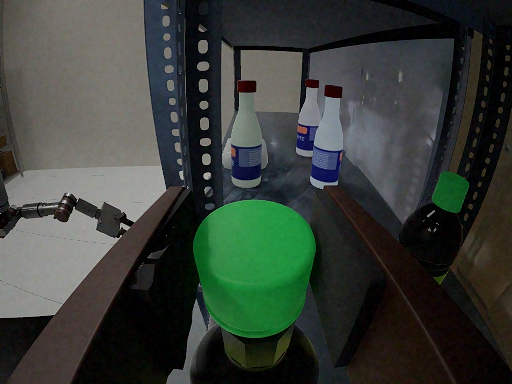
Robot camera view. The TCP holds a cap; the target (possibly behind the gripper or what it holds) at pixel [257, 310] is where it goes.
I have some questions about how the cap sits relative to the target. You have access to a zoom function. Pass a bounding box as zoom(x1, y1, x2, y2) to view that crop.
zoom(110, 154, 340, 384)
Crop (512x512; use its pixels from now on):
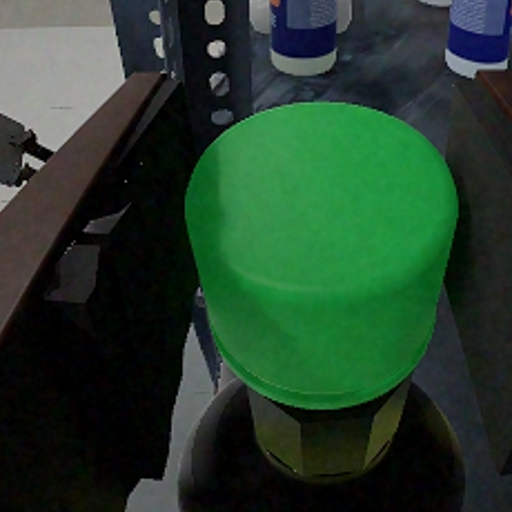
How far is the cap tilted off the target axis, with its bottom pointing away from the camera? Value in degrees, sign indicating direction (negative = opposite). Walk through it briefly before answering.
If it were straight, the cap would be seen about 38° from end-on
It's seen about 31° from end-on
Its rear end leans 38 - 31 = 7° towards the camera, so its bottom points away from the camera
So: 7
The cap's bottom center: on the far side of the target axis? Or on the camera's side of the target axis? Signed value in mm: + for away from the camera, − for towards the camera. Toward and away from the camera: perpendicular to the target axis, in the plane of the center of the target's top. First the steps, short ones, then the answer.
Bottom at [322, 307], target at [327, 348]
Gap along the axis ≈ 6.7 mm
Pushed straight on, it lands at [321, 335]
Its miss has a component of 12.8 px away from the camera
Scale that way ≈ 5.61 px/mm
Offset = 12.8 / 5.61 = 2.3 mm
So: 2.3
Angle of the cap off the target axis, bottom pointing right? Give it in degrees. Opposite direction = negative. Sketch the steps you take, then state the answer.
Bottom at [322, 307]
20 mm back along its center line: [321, 213]
If it were straight, that would be at [324, 198]
The difference has a component of 2.9 px left
At about 9.1 px/mm, that's 2.9 / 9.1 = 0.3 mm
Its rear end leans asin(0.3 / 20) = 1° that way, so its bottom points right
So: 1
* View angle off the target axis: 33 degrees
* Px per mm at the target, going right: 7.1
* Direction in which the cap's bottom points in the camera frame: [0.00, 0.81, 0.59]
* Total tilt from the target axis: 7 degrees
